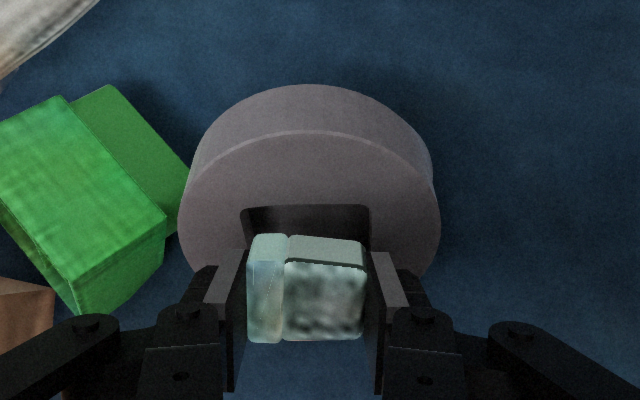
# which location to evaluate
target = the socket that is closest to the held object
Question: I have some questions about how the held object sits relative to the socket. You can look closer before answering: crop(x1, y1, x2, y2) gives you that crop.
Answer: crop(180, 160, 390, 370)
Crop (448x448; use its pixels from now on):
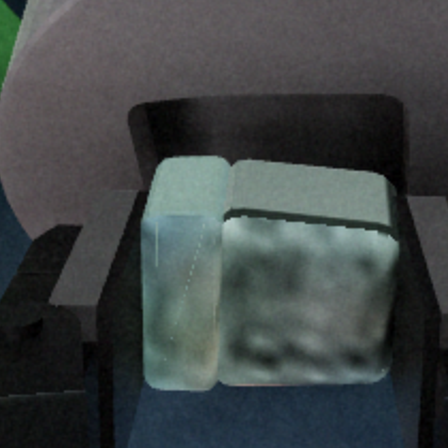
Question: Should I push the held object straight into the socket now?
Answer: No. Swing the held object's rear end 21.4 degrees to the far side, pivoting on its leading end. Turn it 7.6 degrees counterclockwise, as seen from its rear end. Shift the held object 5.9 mm to the near side. Then push it straight in.
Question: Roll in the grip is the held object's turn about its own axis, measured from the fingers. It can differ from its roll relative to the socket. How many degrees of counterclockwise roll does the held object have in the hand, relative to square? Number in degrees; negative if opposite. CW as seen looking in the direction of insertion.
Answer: -0.6
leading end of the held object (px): (273, 237)
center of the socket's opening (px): (276, 173)
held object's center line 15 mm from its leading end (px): (272, 290)
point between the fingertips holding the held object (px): (270, 281)
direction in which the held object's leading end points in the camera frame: [-0.01, -0.32, 0.95]
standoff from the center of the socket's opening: 6.8 mm
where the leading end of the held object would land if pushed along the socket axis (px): (273, 202)
